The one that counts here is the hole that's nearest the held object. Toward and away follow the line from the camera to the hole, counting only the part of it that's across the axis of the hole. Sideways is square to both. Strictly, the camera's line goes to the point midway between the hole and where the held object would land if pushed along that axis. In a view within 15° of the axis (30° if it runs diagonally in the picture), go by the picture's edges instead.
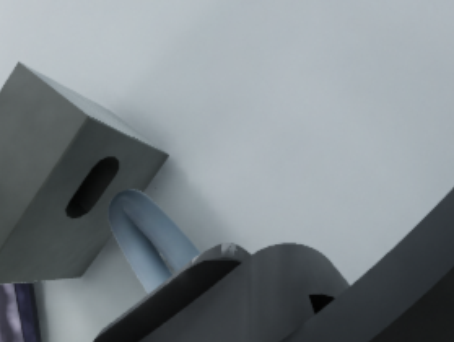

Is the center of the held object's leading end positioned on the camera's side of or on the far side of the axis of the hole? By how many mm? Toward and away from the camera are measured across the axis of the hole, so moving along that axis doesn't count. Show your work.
Leading end at (117, 195), hole at (93, 188)
Gap along the axis ≈ 7.8 mm
Pushed straight in, it lands at (100, 180)
Its miss has a component of 0.5 px away from the camera
Scale that way ≈ 1.49 px/mm
Offset = 0.5 / 1.49 = 0.3 mm
So: 0.3 mm to the far side
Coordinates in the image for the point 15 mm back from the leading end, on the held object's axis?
(144, 232)
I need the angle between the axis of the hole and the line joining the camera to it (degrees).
62
